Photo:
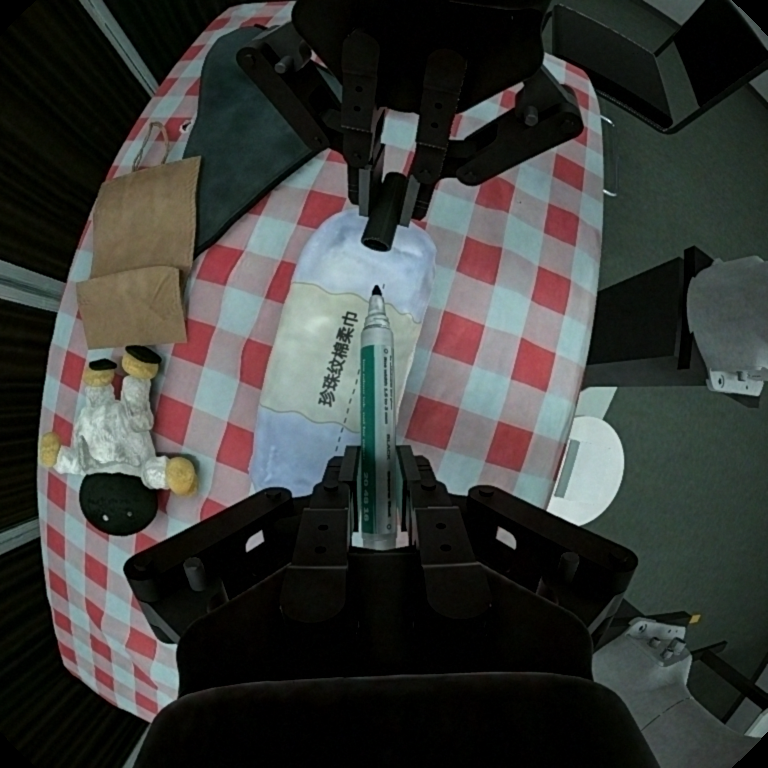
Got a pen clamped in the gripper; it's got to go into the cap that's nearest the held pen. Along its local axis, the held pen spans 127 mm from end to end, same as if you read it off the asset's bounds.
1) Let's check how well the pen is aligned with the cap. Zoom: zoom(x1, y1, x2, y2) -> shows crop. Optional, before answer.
zoom(310, 180, 460, 330)
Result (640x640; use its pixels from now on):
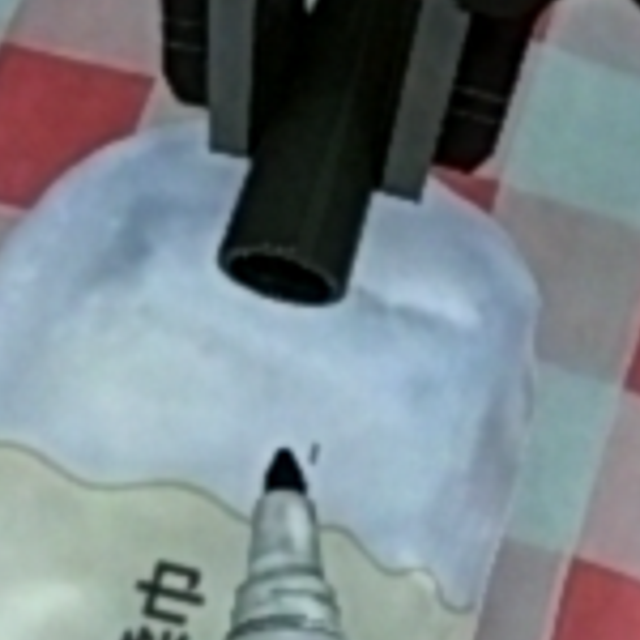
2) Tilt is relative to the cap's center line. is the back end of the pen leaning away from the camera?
no
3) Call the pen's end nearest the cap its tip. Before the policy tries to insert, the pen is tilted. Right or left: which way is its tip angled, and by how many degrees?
Left, 14 degrees
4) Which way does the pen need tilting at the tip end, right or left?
Right
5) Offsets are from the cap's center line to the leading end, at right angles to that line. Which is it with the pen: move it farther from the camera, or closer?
Move it closer to the camera, 4.1 mm.
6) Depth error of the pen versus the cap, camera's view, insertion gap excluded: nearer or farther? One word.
farther
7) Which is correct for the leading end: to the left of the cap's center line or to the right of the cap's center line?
right
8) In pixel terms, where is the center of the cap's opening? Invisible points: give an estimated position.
(280, 278)
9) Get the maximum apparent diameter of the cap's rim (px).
106
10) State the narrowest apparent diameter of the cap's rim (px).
39
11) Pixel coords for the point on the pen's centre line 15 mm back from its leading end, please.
(284, 561)
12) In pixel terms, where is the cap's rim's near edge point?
(285, 258)
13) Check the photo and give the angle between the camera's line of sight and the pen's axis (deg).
60
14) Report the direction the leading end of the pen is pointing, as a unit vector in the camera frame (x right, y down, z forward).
[-0.02, -0.97, 0.25]
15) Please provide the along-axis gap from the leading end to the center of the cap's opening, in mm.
19.5
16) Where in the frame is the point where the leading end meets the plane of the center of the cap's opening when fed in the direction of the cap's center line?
(326, 304)
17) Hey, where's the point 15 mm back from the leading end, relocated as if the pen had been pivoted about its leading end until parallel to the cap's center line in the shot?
(250, 566)
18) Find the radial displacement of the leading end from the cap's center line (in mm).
7.5
